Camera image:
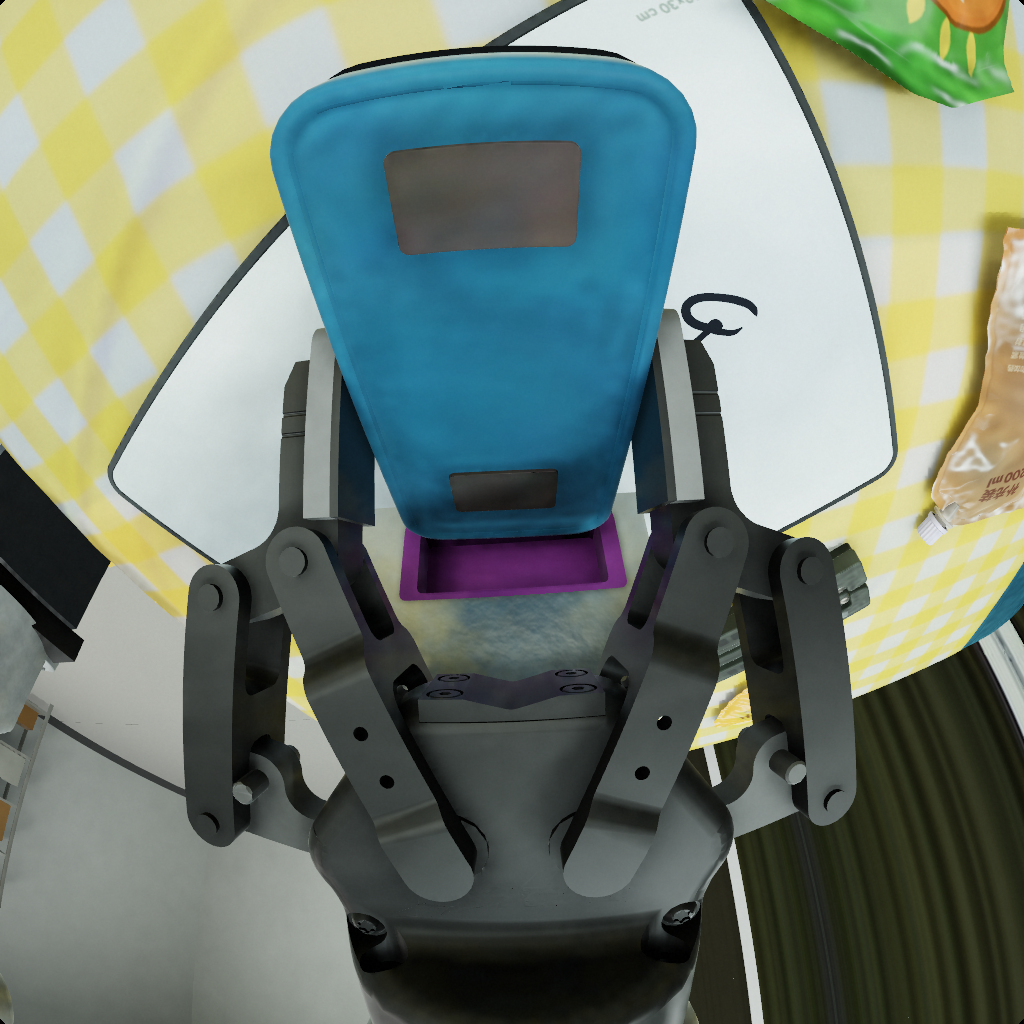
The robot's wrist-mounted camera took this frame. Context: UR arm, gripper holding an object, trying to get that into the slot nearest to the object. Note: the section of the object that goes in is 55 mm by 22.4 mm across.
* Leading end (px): (506,504)
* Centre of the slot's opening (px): (510,553)
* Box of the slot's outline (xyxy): [416, 515, 609, 593]
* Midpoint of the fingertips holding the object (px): (496,343)
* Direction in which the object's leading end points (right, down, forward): [0.03, 0.51, 0.86]
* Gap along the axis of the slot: 12 mm
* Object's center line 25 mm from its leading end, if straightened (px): (501,446)
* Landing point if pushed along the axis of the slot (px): (508,528)
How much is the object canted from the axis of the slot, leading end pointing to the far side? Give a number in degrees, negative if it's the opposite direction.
4.2
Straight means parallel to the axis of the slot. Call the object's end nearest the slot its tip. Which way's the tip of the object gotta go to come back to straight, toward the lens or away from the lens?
Toward
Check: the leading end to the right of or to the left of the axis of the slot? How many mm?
0 mm
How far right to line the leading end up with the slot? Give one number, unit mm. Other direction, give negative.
0
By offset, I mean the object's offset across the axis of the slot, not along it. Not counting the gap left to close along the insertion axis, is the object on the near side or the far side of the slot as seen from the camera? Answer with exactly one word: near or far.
far
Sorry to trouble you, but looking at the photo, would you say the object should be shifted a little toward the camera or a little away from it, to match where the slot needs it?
toward
